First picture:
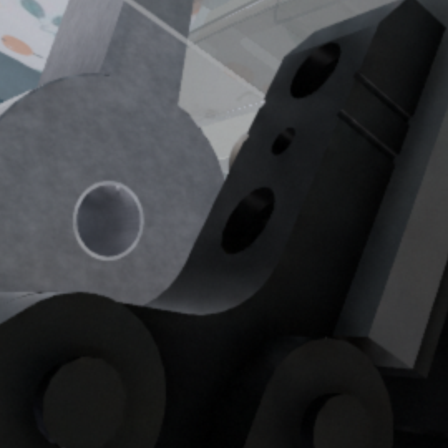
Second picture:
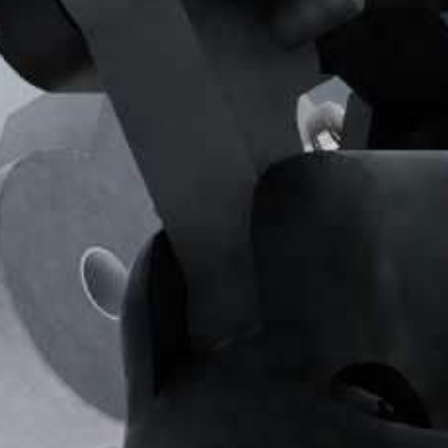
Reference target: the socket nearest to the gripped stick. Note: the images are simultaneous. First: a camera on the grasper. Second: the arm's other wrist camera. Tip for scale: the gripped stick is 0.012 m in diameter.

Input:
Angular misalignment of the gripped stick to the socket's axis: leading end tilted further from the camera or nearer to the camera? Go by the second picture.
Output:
Nearer
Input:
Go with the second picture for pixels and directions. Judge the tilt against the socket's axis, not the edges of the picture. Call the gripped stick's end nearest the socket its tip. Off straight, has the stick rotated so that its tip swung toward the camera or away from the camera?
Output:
Toward the camera
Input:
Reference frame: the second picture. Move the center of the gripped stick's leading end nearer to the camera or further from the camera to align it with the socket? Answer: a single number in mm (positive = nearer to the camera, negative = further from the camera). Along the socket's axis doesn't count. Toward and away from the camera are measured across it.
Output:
0
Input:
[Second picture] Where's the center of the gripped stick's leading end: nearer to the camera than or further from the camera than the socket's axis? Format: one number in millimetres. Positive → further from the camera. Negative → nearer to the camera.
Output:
0
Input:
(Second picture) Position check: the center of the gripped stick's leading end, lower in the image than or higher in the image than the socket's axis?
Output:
Higher
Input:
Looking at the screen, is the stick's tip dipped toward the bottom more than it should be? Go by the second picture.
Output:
Yes
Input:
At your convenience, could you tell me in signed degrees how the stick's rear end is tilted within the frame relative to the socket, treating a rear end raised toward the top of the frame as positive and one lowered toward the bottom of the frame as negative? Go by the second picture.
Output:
+4°
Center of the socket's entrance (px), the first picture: (109, 220)
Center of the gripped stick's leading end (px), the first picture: (258, 174)
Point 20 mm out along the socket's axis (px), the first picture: (165, 213)
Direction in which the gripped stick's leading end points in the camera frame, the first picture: [-0.62, 0.32, 0.72]
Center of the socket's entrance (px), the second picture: (108, 283)
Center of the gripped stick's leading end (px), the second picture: (322, 147)
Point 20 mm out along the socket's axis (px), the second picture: (193, 241)
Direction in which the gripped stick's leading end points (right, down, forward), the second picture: [-0.83, 0.54, 0.15]
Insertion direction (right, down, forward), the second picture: [-0.84, 0.47, 0.28]
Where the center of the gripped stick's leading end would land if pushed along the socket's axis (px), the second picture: (95, 263)
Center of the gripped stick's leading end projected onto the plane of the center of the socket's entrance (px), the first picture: (95, 202)
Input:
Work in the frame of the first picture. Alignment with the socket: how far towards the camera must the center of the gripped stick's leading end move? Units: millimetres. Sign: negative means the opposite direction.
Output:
-2
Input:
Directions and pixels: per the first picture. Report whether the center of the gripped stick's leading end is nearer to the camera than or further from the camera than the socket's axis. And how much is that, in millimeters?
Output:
2 mm nearer
